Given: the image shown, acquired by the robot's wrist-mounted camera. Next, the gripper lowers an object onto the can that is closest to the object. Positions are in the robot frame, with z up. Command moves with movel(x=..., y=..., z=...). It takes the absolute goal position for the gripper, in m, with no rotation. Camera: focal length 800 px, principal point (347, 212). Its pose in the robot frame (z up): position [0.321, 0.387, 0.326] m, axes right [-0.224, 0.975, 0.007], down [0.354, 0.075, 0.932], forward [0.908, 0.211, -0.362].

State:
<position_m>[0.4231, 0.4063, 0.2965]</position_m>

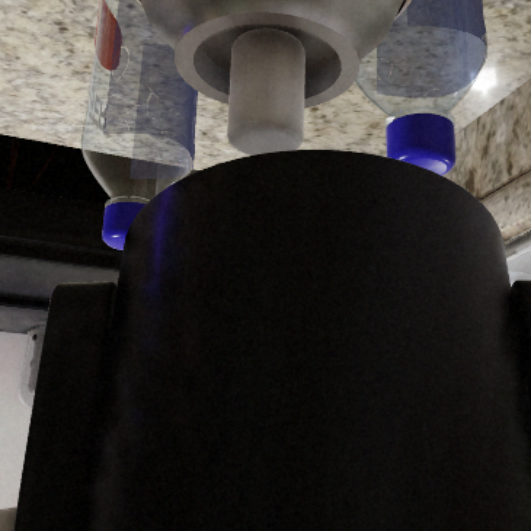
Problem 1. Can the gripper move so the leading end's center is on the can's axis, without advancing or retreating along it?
movel(x=0.4320, y=0.3998, z=0.2965)
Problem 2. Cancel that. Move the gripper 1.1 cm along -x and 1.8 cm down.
movel(x=0.4121, y=0.4063, z=0.2785)
